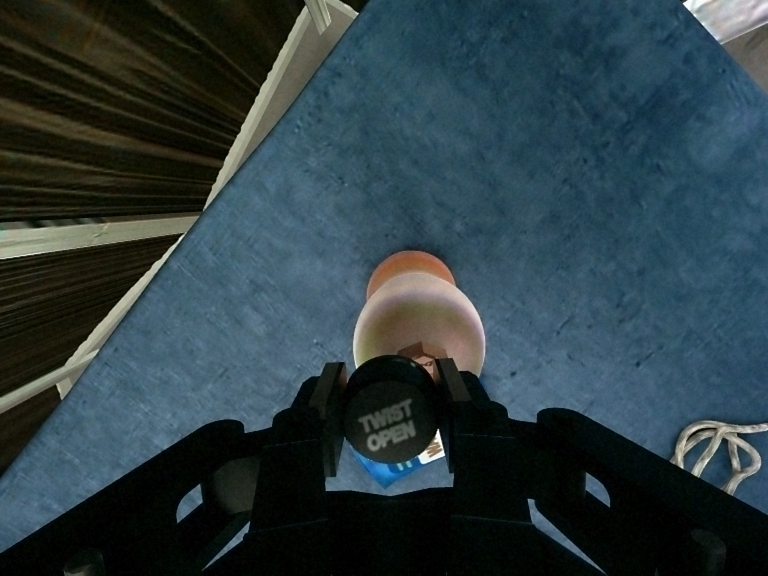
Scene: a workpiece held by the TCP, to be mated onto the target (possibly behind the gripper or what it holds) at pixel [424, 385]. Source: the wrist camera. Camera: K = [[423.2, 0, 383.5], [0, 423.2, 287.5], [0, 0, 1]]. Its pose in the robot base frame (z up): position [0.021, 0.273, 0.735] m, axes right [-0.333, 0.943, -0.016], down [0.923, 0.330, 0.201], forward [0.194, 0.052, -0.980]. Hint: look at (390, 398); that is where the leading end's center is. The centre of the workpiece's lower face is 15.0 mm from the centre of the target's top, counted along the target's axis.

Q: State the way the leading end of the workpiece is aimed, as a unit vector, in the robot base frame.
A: [-0.02, -0.01, -1.00]
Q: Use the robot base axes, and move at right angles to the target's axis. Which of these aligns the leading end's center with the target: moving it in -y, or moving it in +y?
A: +y
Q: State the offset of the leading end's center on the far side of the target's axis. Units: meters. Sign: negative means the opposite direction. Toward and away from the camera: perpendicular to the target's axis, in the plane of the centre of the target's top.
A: -0.0034
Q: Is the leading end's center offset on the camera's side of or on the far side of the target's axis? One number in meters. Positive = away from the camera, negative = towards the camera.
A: -0.0034
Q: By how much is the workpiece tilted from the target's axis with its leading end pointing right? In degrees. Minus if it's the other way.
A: -0.2
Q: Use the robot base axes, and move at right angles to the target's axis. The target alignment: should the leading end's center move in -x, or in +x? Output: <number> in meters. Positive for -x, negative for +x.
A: 0.0024
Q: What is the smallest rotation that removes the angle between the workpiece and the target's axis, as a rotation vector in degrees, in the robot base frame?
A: [1, -1, 0]
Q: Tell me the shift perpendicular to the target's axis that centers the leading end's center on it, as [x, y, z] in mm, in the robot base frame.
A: [-2.4, 13.2, 0.0]
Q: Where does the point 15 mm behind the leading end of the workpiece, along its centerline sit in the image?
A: (391, 420)
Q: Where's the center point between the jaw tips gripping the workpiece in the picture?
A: (390, 392)
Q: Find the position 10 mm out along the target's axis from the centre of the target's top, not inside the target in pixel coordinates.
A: (426, 397)
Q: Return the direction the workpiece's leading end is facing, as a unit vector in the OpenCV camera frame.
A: [0.01, -0.22, 0.97]
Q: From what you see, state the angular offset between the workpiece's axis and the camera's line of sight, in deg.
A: 27.5°
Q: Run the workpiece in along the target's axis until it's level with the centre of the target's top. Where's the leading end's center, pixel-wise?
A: (390, 380)
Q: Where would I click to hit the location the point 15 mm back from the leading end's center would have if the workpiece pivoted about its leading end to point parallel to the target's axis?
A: (390, 419)
